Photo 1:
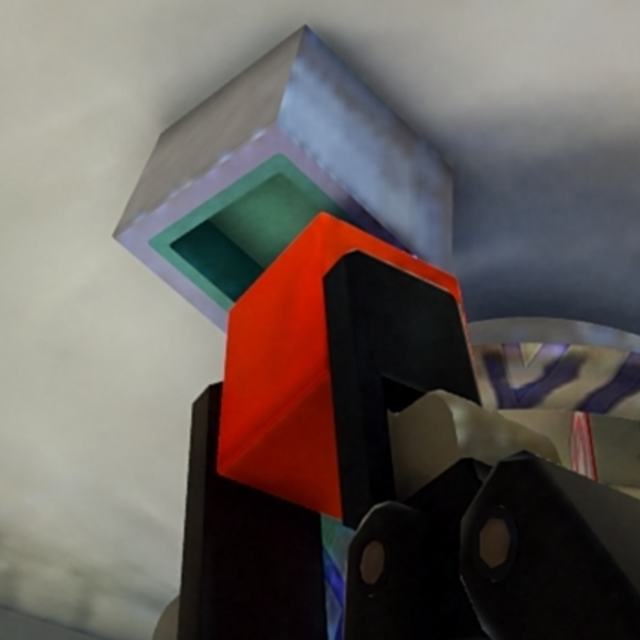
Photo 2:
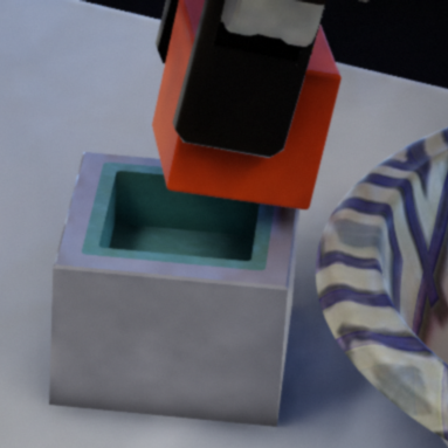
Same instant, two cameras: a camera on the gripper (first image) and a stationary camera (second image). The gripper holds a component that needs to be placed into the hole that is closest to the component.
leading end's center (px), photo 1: [341, 293]
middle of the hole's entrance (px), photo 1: [278, 260]
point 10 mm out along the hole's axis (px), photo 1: [268, 302]
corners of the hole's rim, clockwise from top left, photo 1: [167, 245], [279, 170], [394, 276], [277, 339]
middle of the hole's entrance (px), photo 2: [182, 214]
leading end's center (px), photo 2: [228, 168]
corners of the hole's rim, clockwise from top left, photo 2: [116, 170], [262, 183], [250, 261], [98, 247]
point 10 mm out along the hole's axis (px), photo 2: [184, 171]
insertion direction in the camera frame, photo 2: [-0.04, 0.85, 0.53]
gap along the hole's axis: 6.3 mm
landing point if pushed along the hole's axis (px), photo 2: [226, 195]
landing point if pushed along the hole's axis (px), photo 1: [344, 266]
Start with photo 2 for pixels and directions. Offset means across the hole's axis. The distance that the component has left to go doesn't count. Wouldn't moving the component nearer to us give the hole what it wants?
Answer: Yes
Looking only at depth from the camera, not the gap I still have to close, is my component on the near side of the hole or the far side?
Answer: It's on the far side.
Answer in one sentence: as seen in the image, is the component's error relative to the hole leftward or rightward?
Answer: Its error is rightward.
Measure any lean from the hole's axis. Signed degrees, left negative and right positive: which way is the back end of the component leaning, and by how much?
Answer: +9°
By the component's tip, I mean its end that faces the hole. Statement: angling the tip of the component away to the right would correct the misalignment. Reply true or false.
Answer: true
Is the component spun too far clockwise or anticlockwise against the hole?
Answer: anticlockwise
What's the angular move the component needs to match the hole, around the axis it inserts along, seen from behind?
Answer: 12 degrees clockwise
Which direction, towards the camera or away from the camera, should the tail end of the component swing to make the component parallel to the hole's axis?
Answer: towards
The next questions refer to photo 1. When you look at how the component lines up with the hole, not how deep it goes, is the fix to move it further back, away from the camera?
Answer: Yes
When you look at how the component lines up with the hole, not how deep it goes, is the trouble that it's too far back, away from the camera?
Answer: No
